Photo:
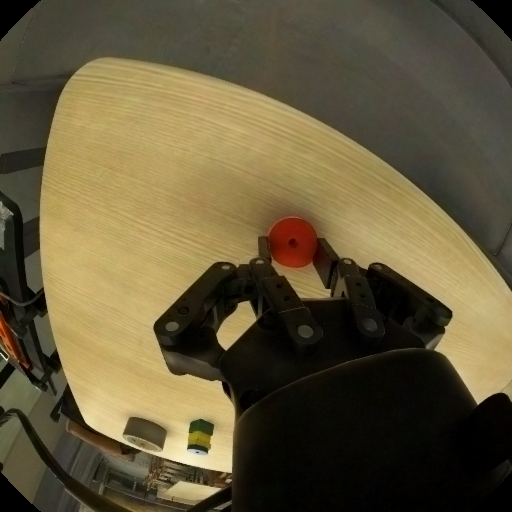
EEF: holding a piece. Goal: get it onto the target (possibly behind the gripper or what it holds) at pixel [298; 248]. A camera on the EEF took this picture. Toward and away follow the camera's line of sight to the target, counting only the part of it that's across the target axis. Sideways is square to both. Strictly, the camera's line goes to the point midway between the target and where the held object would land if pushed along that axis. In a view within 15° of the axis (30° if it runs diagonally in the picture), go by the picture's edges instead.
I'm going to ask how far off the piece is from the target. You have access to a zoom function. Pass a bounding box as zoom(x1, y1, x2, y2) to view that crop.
zoom(240, 150, 370, 280)
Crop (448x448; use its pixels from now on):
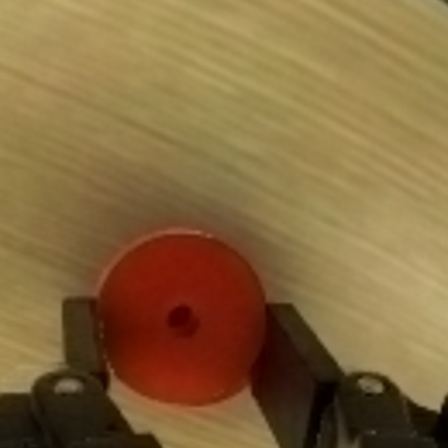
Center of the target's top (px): (200, 339)
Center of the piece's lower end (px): (175, 312)
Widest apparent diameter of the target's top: 152 px
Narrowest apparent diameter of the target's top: 140 px
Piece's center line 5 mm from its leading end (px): (179, 316)
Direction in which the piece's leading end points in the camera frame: [-0.02, -0.25, 0.97]
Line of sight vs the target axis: 24°
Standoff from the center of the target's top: 10 mm
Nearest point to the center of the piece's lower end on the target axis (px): (207, 357)
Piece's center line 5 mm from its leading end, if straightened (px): (178, 320)
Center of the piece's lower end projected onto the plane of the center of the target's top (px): (170, 296)
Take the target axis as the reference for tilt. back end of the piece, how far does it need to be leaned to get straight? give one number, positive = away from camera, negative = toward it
+8°
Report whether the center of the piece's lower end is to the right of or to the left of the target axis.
Left
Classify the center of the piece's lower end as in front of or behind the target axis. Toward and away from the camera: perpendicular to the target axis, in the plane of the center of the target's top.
In front
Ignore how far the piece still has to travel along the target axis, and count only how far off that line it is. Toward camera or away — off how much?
13 mm toward the camera.
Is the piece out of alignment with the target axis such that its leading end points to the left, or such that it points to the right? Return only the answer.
Left
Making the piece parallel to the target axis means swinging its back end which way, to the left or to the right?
Left
